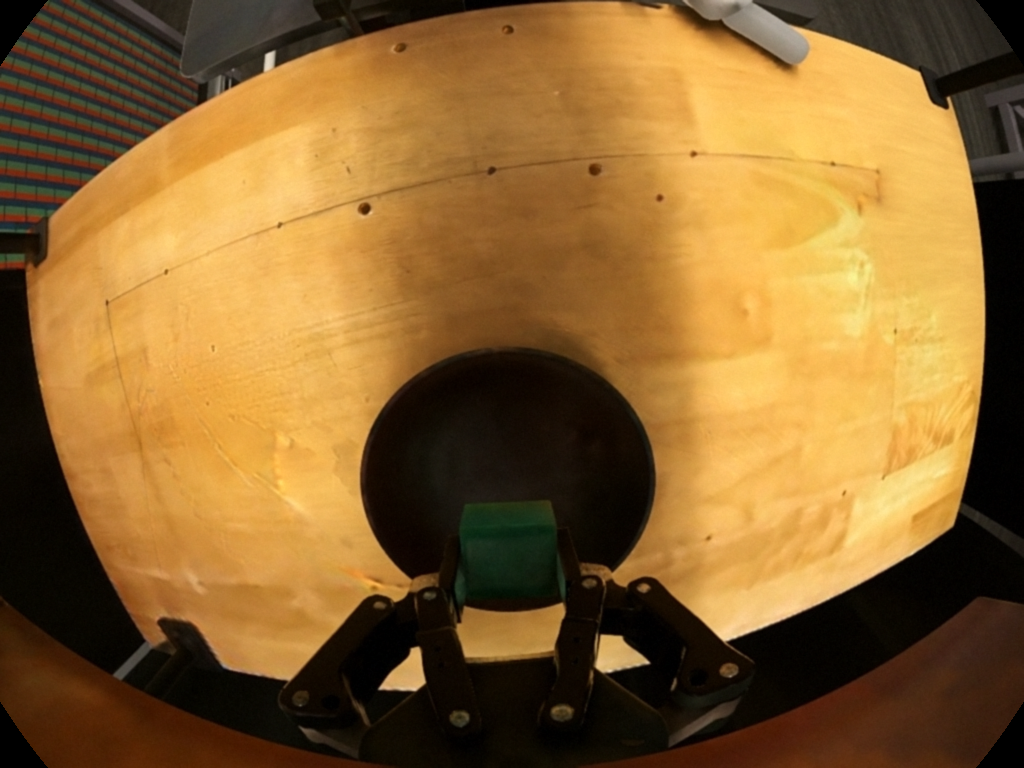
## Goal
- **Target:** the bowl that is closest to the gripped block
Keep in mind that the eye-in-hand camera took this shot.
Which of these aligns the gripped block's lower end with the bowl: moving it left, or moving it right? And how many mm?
left, 1 mm
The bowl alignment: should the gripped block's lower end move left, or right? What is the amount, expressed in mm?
left, 1 mm
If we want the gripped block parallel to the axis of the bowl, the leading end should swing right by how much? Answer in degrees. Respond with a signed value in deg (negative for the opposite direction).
1
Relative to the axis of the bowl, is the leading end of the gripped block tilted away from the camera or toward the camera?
away
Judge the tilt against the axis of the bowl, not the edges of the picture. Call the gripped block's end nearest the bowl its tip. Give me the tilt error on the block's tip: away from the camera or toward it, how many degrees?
Away from the camera, 6°
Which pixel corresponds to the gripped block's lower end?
(509, 537)
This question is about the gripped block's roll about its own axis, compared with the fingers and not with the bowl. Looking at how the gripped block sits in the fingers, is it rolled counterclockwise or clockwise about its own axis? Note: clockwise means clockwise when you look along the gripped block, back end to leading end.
clockwise
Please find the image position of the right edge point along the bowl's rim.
(650, 497)
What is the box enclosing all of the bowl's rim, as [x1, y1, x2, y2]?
[365, 354, 650, 608]
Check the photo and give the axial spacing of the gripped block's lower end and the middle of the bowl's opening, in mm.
36 mm
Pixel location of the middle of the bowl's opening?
(507, 500)
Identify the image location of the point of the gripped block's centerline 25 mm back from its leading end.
(509, 563)
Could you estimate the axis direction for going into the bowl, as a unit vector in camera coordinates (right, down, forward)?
[-0.01, -0.21, 0.98]
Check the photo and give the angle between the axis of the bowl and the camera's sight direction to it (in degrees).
28°
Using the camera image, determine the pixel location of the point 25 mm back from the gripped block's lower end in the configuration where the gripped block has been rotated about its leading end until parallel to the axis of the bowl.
(509, 568)
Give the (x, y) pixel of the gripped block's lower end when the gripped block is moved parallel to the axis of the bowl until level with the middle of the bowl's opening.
(509, 502)
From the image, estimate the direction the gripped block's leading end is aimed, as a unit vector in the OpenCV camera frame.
[-0.02, -0.10, 1.00]
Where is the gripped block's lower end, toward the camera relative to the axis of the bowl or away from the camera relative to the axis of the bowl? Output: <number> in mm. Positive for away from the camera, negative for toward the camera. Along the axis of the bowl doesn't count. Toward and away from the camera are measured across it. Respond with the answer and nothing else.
1
